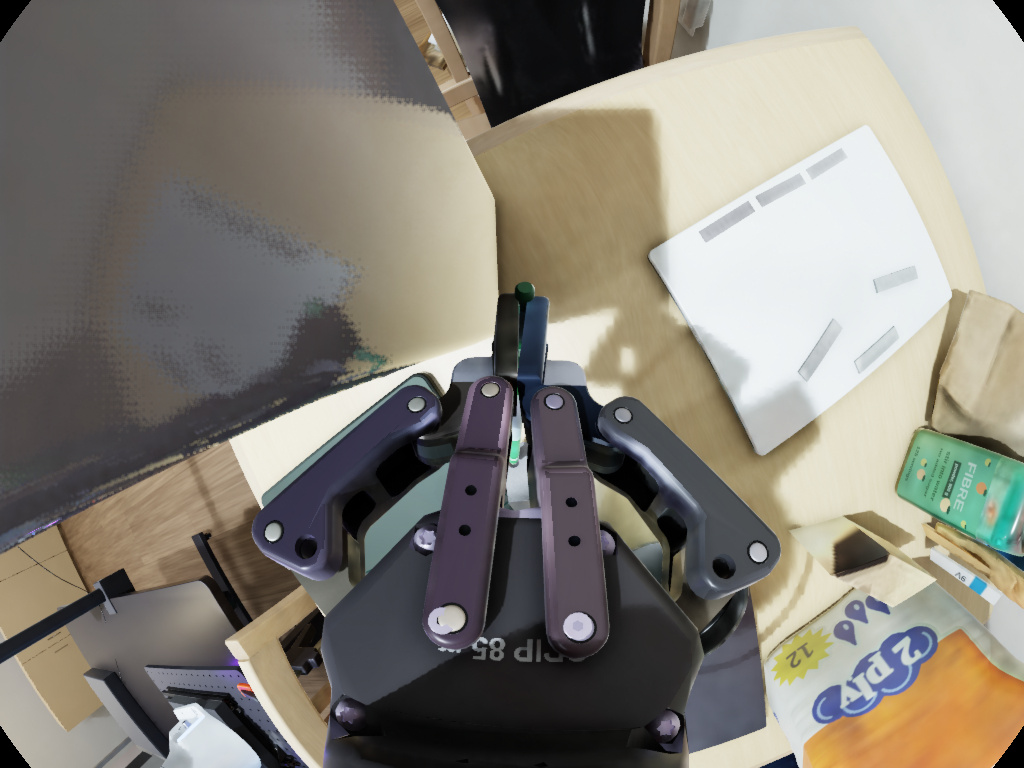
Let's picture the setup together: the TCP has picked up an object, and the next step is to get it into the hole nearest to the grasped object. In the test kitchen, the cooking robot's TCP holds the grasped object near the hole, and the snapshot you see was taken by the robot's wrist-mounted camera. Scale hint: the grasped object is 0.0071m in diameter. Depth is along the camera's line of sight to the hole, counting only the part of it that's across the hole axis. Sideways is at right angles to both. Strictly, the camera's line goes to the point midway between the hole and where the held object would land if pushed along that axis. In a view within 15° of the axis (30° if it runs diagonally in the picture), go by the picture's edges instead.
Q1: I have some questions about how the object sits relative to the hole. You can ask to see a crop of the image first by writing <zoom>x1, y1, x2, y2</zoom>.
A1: <zoom>470, 400, 570, 500</zoom>
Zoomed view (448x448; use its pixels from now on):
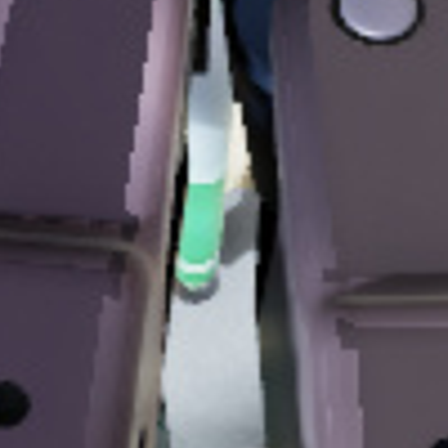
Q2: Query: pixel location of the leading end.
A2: [193, 285]
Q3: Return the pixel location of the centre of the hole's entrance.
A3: [194, 279]
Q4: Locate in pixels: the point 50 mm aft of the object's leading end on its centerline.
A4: [200, 176]
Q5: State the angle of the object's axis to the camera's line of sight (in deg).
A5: 17 deg
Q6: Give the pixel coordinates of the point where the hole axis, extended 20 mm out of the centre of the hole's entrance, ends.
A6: [179, 244]
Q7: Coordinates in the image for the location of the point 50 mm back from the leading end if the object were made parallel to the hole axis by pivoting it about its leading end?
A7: [148, 191]
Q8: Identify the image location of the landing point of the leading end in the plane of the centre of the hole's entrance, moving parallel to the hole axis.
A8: [195, 290]
